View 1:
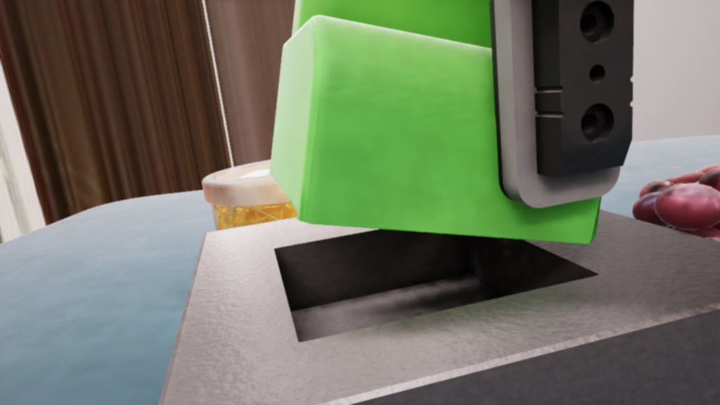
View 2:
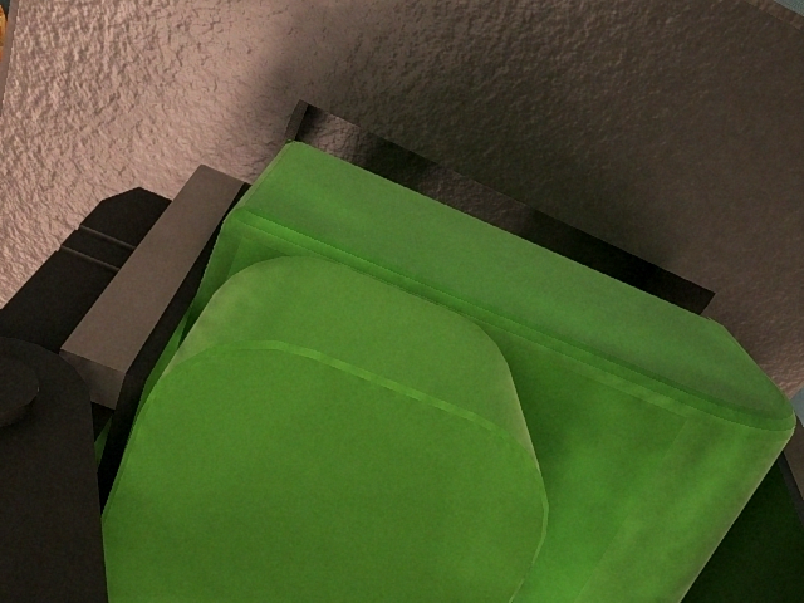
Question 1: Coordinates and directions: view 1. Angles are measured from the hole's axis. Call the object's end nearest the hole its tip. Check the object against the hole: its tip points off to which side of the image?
Left

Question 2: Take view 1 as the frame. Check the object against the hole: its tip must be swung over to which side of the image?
Right

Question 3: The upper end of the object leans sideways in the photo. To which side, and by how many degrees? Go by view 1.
Right, 14.3°

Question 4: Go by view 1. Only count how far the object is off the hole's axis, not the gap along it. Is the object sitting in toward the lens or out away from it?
in

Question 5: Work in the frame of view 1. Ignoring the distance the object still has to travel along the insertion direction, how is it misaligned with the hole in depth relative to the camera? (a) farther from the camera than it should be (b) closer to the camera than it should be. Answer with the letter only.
b

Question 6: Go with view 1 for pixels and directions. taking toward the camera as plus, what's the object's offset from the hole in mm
+0.6 mm

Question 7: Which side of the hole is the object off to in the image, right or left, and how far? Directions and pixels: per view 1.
Right, 0.9 mm

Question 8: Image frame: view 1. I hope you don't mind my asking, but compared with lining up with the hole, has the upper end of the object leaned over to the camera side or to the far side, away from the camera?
Far side

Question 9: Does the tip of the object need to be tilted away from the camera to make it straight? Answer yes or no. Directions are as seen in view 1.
yes

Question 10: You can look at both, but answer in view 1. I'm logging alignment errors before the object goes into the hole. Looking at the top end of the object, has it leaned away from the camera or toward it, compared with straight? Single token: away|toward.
away
